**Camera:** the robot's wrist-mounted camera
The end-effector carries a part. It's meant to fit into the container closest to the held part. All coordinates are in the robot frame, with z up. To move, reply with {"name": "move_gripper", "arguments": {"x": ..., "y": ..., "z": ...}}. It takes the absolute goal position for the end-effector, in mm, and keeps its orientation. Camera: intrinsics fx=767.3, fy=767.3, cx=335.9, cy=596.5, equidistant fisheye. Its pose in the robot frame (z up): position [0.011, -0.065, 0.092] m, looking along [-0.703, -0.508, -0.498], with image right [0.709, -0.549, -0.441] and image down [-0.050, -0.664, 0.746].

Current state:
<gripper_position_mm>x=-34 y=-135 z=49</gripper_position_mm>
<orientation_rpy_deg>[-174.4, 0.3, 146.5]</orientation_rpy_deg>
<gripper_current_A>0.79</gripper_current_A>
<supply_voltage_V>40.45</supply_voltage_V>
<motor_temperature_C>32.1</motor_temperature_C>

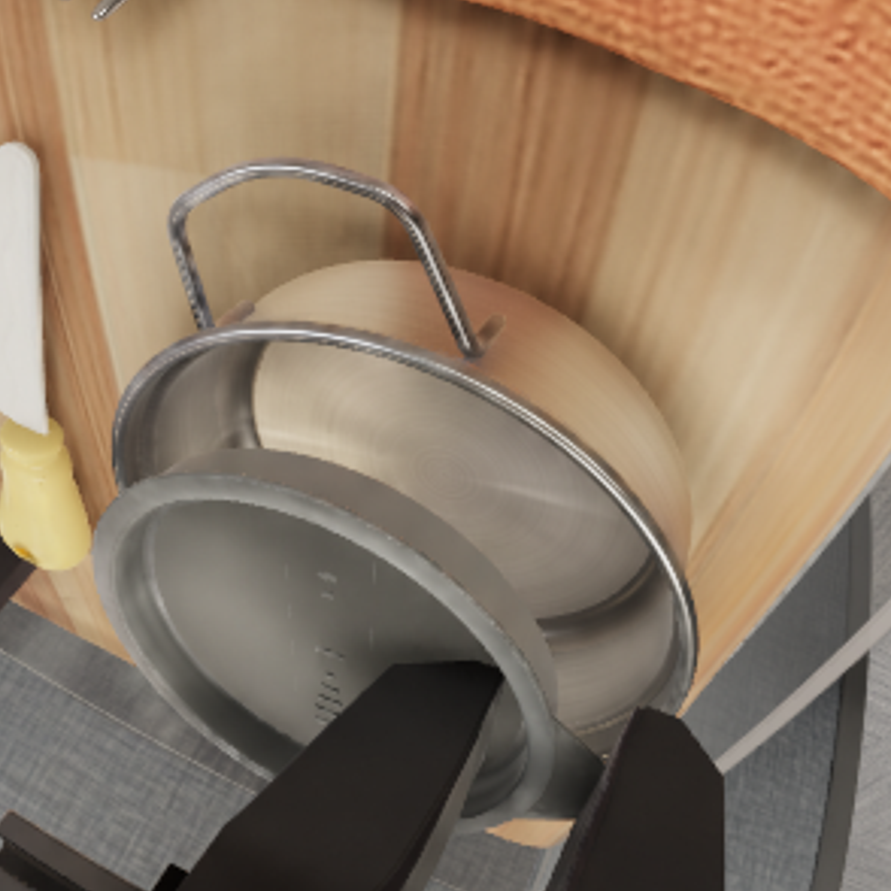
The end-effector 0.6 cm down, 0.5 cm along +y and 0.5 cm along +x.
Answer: {"name": "move_gripper", "arguments": {"x": -29, "y": -130, "z": 43}}

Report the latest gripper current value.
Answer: 0.79 A

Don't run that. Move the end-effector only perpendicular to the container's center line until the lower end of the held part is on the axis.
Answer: {"name": "move_gripper", "arguments": {"x": -42, "y": -144, "z": 49}}
